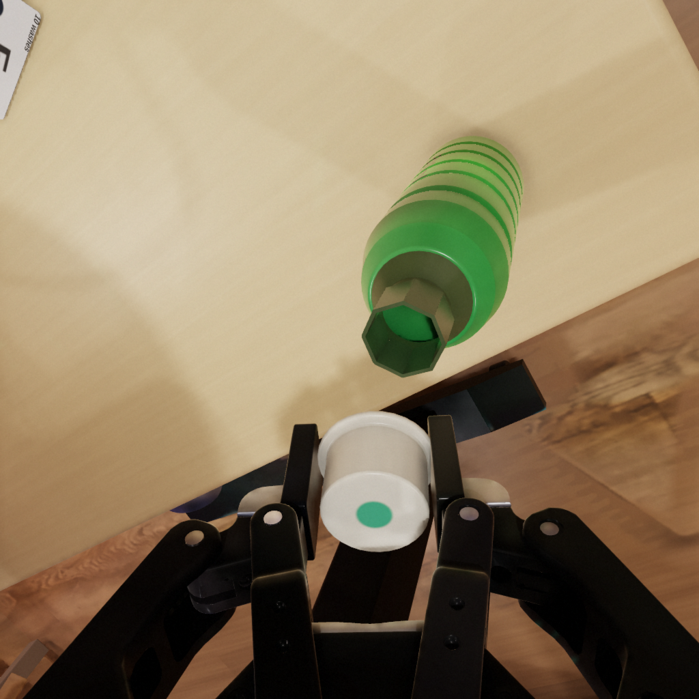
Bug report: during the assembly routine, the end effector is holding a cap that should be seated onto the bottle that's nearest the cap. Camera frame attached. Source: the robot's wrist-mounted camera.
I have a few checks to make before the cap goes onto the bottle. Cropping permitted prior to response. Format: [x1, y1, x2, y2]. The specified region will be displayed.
[230, 270, 540, 580]
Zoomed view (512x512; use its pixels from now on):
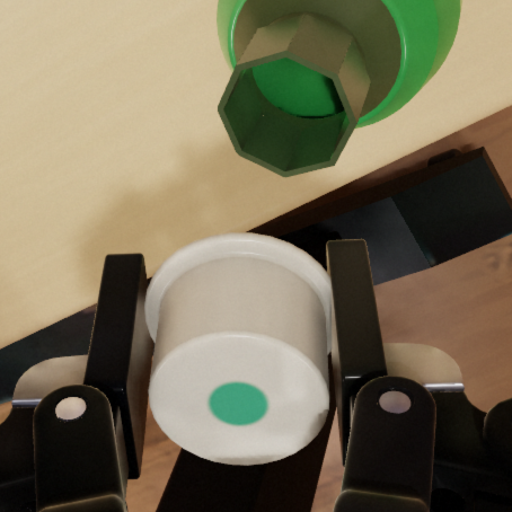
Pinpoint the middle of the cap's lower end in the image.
[242, 310]
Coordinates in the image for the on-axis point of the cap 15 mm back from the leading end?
[239, 367]
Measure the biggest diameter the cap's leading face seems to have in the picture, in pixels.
196
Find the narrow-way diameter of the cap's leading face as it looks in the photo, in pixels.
151
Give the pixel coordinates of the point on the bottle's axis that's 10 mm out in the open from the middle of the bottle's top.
[275, 138]
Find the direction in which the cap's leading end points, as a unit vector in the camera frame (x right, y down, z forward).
[0.07, -0.52, 0.85]
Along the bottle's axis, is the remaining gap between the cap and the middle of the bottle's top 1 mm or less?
No
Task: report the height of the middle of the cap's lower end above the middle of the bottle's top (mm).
40
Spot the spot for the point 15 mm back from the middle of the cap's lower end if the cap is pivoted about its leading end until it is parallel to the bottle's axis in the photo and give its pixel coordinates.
[221, 362]
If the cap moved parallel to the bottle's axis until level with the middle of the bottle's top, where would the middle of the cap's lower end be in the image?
[287, 198]
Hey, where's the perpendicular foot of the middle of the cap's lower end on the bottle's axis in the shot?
[238, 218]
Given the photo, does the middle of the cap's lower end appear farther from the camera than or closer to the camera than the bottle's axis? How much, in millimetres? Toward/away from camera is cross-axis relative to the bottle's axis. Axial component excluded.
19 mm farther
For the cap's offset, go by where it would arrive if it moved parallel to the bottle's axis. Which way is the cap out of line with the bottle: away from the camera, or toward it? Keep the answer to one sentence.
It is out of line away from the camera.
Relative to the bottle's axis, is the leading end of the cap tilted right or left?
Left
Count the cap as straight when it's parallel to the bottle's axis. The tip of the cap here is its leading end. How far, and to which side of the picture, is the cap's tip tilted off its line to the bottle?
12° to the left
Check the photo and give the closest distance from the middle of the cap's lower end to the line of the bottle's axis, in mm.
20
